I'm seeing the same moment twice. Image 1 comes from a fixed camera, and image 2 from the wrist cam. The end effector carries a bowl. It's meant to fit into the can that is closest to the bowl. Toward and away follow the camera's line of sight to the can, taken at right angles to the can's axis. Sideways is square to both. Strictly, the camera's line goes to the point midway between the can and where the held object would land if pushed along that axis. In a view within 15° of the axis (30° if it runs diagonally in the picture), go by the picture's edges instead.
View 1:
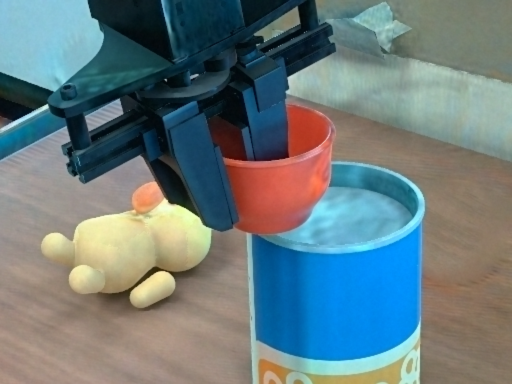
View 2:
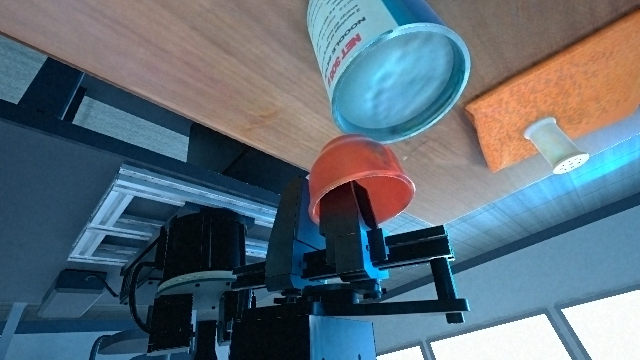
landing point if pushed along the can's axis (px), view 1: [269, 240]
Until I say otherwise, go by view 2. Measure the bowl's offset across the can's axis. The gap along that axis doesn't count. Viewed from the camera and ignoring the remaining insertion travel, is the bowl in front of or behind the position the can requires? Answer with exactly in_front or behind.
behind
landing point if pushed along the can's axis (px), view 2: [343, 139]
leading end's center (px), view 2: [347, 152]
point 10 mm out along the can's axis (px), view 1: [333, 177]
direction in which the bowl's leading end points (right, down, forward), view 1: [0.06, 0.89, 0.46]
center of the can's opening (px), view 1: [333, 202]
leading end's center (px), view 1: [268, 217]
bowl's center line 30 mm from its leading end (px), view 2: [361, 202]
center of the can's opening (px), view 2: [399, 96]
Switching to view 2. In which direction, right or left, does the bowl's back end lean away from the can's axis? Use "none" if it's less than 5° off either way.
none
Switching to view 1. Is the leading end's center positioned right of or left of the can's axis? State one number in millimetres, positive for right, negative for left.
-22
